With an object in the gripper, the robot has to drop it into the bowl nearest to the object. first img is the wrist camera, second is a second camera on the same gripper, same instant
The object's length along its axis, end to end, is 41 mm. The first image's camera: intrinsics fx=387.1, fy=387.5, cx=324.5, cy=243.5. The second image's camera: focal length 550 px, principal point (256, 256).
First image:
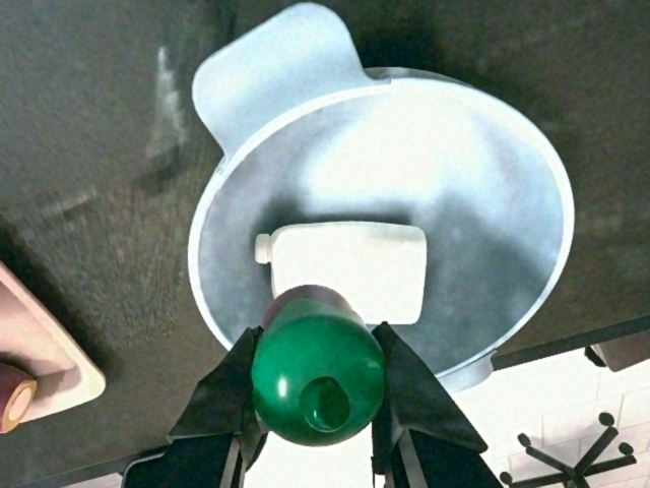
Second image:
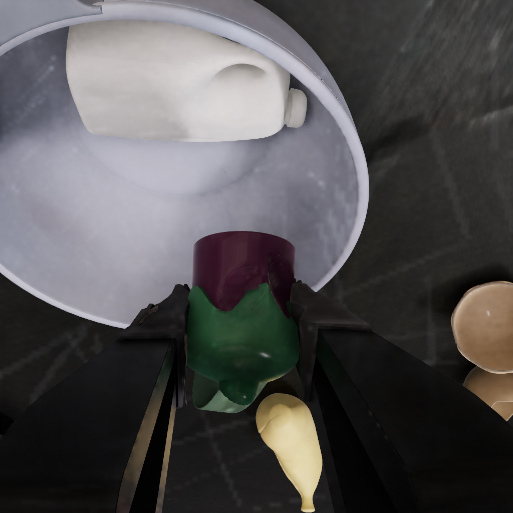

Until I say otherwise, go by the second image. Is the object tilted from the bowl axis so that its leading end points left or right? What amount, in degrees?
0 degrees
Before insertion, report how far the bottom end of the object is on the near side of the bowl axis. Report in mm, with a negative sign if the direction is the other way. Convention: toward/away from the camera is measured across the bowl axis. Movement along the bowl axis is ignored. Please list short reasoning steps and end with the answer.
The second image: leading end at (244, 247), bowl at (159, 215)
The first image: leading end at (309, 329), bowl at (383, 278)
Let g be the gap along the axis, d the offset away from the second image's camera, and s the offset to the right in the second image
s ≈ 24.0 mm
In the second image it looks 5.2 mm out along the axis: 0.69 g + 0.72 d - 0.08 s = 5.2
In the first image it looks 7.7 mm out along the axis: 0.66 g - 0.67 d - 0.33 s = 7.7
Solving: g = 17.1 mm, d = -6.5 mm
Answer: 6.5
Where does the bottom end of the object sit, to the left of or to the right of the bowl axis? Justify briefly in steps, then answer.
Leading end at (244, 247), bowl at (159, 215)
Gap along the axis ≈ 16.8 mm
Pushed straight in, it lands at (244, 205)
Its miss has a component of 83.3 px right
Scale that way ≈ 3.48 px/mm
Offset = 83.3 / 3.48 = 23.9 mm
Answer: Right
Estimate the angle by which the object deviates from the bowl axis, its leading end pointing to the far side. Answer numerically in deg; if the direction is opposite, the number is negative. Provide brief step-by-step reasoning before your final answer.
If it were straight, the object would be seen about 47° from end-on
It's seen about 70° from end-on
Its rear end leans 70 - 47 = 23° to the far side, so its leading end points to the near side
Answer: -23
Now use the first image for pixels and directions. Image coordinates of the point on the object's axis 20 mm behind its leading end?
(315, 363)
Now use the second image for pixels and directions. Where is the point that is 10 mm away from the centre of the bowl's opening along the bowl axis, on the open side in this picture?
(156, 240)
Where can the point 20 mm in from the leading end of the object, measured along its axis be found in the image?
(242, 321)
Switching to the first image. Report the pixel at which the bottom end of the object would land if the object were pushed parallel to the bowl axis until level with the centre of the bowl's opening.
(307, 290)
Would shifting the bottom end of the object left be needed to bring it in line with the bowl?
No
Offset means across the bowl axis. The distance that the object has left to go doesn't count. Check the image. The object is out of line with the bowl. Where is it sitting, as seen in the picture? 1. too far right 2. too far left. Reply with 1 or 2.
2
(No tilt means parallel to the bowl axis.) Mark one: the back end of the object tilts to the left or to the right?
right
